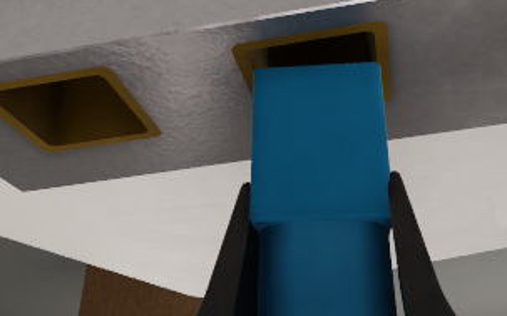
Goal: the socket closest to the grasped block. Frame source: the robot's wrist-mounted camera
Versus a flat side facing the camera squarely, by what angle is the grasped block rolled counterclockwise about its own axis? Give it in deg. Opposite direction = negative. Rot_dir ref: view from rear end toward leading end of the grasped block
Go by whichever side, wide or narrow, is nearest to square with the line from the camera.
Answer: 2
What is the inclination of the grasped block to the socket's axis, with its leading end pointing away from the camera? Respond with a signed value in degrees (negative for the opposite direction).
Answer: -4
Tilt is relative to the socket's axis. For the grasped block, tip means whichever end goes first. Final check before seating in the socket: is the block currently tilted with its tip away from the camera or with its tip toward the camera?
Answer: It is tilted with its tip 4° toward the camera.
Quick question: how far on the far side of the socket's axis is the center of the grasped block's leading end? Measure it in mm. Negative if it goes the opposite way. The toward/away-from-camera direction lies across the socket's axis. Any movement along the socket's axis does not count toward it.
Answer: 0.5
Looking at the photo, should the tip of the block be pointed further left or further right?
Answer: It should be pointed further left.
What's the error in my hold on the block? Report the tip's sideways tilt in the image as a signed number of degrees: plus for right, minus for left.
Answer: 4°
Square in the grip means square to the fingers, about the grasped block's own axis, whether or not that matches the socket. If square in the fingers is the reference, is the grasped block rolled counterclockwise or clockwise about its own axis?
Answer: Clockwise
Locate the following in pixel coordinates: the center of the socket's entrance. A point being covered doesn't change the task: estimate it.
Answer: (317, 76)
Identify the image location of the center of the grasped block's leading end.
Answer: (319, 94)
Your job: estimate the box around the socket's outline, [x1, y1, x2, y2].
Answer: [244, 29, 379, 114]
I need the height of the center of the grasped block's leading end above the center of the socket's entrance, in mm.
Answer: 5.7 mm
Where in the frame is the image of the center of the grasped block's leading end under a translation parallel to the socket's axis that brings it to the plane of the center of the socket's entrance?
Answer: (317, 77)
